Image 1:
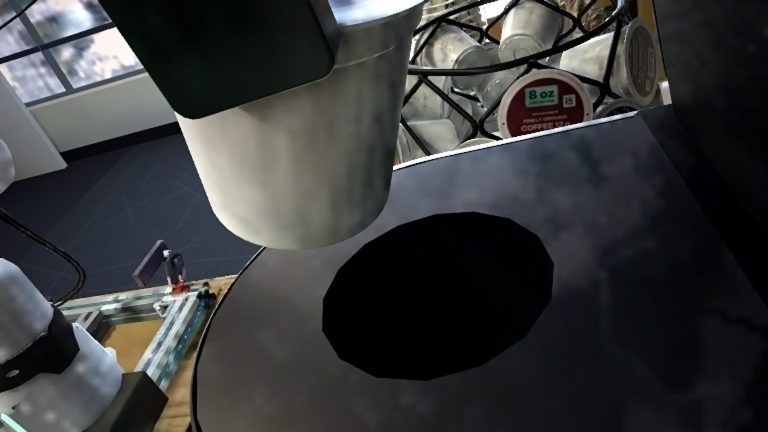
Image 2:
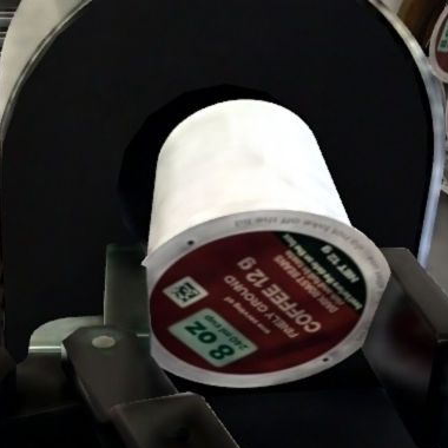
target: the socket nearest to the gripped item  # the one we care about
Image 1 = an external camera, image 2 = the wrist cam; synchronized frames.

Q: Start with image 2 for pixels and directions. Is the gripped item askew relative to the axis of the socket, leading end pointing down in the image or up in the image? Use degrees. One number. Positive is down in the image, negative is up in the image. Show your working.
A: Leading end at (236,160)
30 mm back along its center line: (248,253)
If it were straight, that would be at (272,212)
The difference has a component of 43.7 px down in the image
At about 4.55 px/mm, that's 43.7 / 4.55 = 9.6 mm
Its rear end leans asin(9.6 / 30) = 19° that way, so its leading end points up in the image
So: -19
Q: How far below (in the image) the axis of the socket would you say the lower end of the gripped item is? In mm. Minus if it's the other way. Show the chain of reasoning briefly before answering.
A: Leading end at (236,160), socket at (218,184)
Gap along the axis ≈ 33.5 mm
Pushed straight in, it lands at (206,116)
Its miss has a component of 67.8 px up in the image
Scale that way ≈ 3.54 px/mm
Offset = 67.8 / 3.54 = 19.2 mm
So: -19.2
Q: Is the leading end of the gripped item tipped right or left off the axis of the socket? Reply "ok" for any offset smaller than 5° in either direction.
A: Right
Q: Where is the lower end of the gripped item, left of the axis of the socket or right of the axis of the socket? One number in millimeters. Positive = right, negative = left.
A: -4.2
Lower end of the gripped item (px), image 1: (301,193)
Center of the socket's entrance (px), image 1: (431,283)
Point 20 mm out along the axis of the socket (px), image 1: (409,216)
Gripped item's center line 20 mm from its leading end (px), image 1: (293,107)
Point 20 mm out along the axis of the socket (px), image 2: (235,213)
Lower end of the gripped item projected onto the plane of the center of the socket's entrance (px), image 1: (353,307)
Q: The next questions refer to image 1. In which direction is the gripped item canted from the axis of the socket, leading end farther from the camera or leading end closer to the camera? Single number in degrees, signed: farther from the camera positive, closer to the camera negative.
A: 13
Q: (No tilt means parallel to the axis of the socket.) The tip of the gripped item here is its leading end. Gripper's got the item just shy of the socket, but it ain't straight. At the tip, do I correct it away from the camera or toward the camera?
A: Toward
